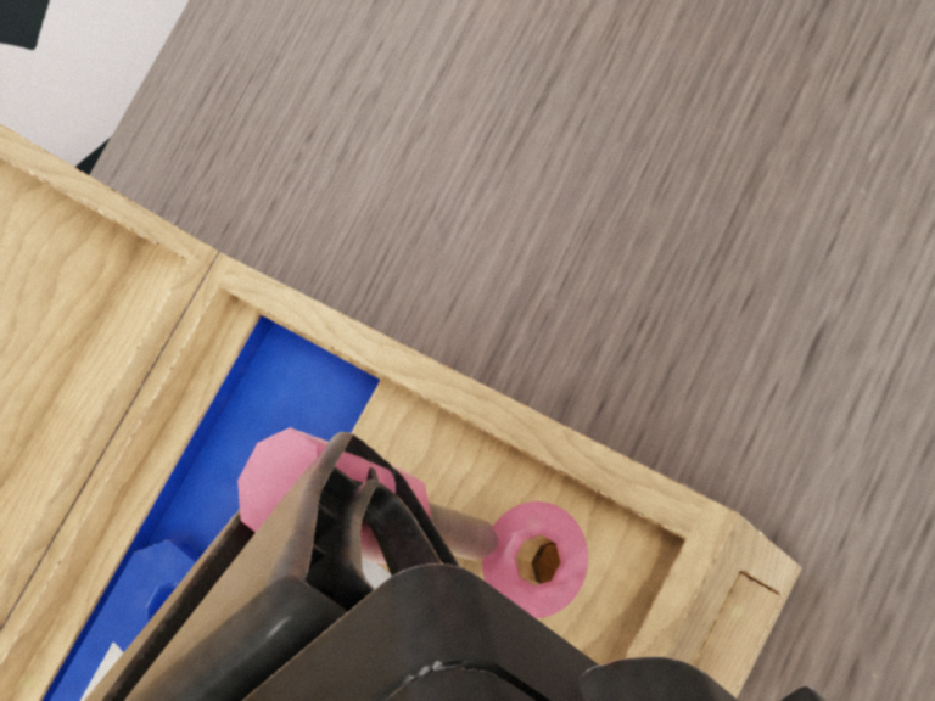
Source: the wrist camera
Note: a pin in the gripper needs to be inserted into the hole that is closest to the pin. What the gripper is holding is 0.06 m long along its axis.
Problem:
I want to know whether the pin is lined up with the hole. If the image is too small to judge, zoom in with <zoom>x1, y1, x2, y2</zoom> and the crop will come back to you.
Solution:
<zoom>400, 450, 610, 660</zoom>
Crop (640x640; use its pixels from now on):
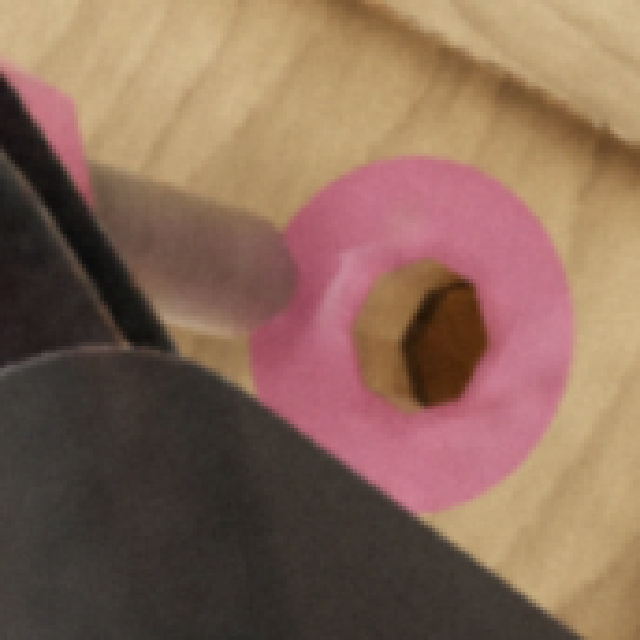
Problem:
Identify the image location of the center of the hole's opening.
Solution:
[407, 331]
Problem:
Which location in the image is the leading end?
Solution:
[265, 280]
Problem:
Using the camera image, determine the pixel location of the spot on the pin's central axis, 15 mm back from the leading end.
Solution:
[140, 245]
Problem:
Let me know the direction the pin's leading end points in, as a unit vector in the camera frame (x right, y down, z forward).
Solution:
[0.51, 0.31, 0.80]
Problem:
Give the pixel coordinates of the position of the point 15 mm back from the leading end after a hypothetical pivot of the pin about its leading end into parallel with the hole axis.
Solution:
[155, 245]
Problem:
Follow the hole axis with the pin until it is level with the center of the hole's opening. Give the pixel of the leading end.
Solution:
[274, 283]
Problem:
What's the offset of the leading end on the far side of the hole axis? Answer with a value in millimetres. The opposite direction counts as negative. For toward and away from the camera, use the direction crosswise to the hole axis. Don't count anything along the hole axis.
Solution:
9.8
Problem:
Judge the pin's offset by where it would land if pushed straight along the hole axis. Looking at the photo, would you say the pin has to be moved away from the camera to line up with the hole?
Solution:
No
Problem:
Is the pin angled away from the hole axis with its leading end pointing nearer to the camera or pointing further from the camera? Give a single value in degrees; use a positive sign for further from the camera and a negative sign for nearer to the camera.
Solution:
-4
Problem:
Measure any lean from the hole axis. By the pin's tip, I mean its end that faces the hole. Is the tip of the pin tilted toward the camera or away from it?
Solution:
toward
